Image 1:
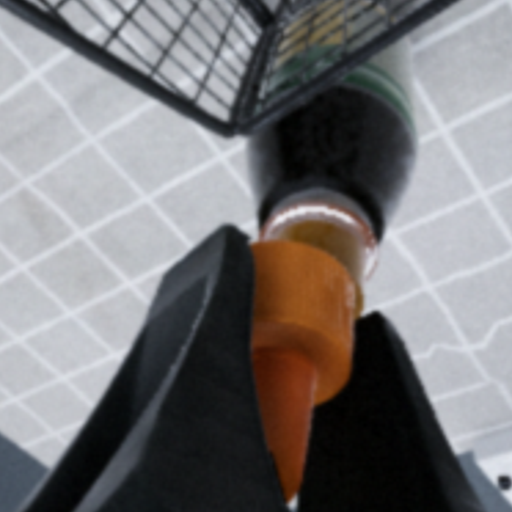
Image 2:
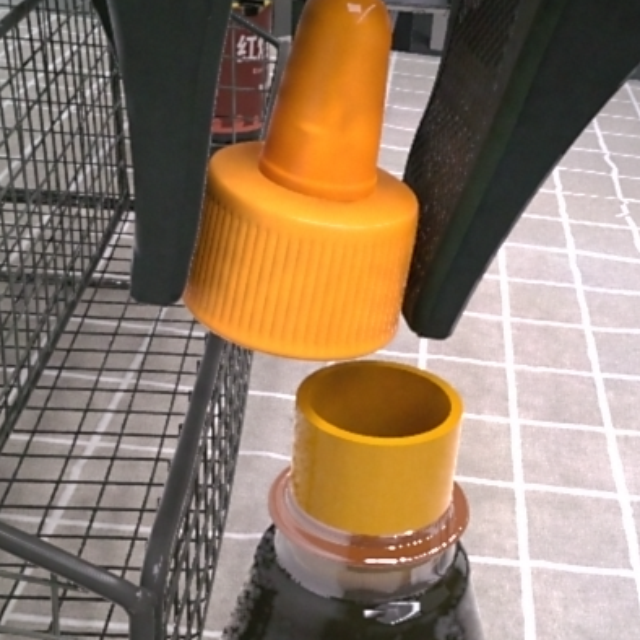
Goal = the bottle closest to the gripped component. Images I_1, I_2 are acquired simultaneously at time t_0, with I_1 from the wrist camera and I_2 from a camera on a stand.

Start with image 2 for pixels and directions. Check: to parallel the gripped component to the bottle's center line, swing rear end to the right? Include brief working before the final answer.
Leading end at (291, 306)
30 mm back along its center line: (329, 108)
If it were straight, that would be at (301, 103)
The difference has a component of 27.7 px to the right
At about 7.6 px/mm, that's 27.7 / 7.6 = 3.6 mm
Its rear end leans asin(3.6 / 30) = 7° that way, so its leading end points to the left
=> No
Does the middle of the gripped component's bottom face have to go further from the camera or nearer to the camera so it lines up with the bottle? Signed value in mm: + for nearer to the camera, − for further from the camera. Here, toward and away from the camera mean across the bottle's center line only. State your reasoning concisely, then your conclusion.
Image 2: leading end at (291, 306), bottle at (380, 400)
Image 1: leading end at (280, 292), bottle at (311, 300)
Let g be the gap along the axis, d the offset away from image 2's camera, and s the offset to the right in image 2
s ≈ -14.0 mm
In image 2 it looks 12.3 mm out along the axis: 0.87 g + 0.5 d + 0.02 s = 12.3
In image 1 it looks -0.8 mm out along the axis: 0.68 g - 0.49 d + 0.55 s = -0.8
Solving: g = 12.5 mm, d = 3.3 mm
=> 3.3
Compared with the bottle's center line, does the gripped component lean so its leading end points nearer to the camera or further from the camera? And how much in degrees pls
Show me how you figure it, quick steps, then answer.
If it were straight, the gripped component would be seen about 64° from end-on
It's seen about 63° from end-on
Its rear end leans 64 - 63 = 1° nearer to the camera, so its leading end points further from the camera
=> Further, 1 degree
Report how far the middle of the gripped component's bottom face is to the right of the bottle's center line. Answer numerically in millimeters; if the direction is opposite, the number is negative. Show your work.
Leading end at (291, 306), bottle at (380, 400)
Gap along the axis ≈ 12.5 mm
Pushed straight on, it lands at (287, 381)
Its miss has a component of 93.8 px to the left
Scale that way ≈ 6.71 px/mm
Offset = 93.8 / 6.71 = 14.0 mm
=> -14.0
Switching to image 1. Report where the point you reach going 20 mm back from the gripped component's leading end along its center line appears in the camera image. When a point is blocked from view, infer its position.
(273, 370)
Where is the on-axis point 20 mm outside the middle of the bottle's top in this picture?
(302, 363)
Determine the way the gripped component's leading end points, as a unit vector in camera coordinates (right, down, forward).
[0.06, -0.67, 0.74]
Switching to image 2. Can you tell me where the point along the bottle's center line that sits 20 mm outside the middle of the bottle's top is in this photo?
(391, 277)
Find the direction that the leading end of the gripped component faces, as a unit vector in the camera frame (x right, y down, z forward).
[-0.25, 0.84, 0.48]
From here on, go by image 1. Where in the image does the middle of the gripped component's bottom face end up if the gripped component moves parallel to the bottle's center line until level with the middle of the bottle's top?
(287, 255)
